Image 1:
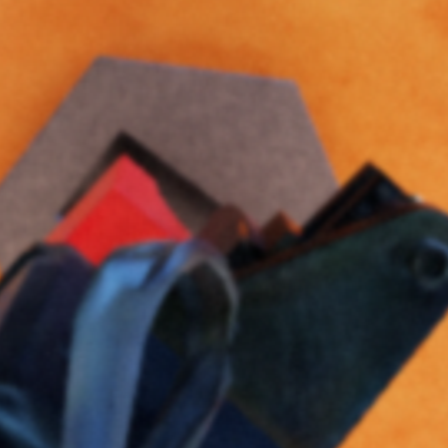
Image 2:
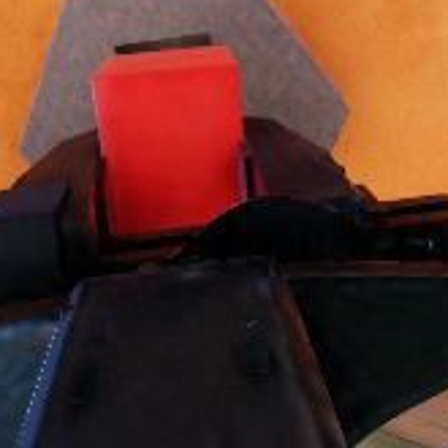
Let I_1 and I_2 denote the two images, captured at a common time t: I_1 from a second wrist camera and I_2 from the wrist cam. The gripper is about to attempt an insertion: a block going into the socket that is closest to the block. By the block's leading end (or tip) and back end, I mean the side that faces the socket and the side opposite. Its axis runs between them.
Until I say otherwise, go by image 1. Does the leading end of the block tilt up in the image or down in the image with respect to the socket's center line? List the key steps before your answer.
Leading end at (176, 281)
10 mm back along its center line: (177, 299)
If it were straight, that would be at (183, 293)
The difference has a component of 6.0 px down in the image
At about 4.62 px/mm, that's 6.0 / 4.62 = 1.3 mm
Its back end leans asin(1.3 / 10) = 7° that way, so its leading end points up in the image
So: Up
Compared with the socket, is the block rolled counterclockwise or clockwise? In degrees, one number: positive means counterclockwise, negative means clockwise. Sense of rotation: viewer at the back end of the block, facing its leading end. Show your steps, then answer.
Across its leading end, its midline runs from (82, 198) to (271, 365)
Matched to the socket, that would run from (76, 204) to (277, 359)
So it's rolled about 4° clockwise
So: -4
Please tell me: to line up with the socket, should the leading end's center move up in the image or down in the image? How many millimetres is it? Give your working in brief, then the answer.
Leading end at (176, 281), socket at (175, 240)
Gap along the axis ≈ 25.8 mm
Pushed straight in, it lands at (161, 257)
Its miss has a component of 16.5 px down in the image
Scale that way ≈ 3.78 px/mm
Offset = 16.5 / 3.78 = 4.4 mm
So: Up, 4.4 mm
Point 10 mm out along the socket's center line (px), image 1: (181, 248)
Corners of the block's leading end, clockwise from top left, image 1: (123, 152), (315, 321), (228, 407), (41, 243)
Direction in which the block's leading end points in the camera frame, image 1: [0.11, -0.12, 0.99]
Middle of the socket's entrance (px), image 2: (178, 132)
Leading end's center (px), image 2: (180, 159)
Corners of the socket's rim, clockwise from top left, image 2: (113, 45), (209, 32), (239, 214), (149, 223)
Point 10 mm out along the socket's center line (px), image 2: (171, 142)
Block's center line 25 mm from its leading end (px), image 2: (181, 198)
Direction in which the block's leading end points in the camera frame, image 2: [-0.12, -0.23, 0.96]
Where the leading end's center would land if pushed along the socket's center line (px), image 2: (196, 131)
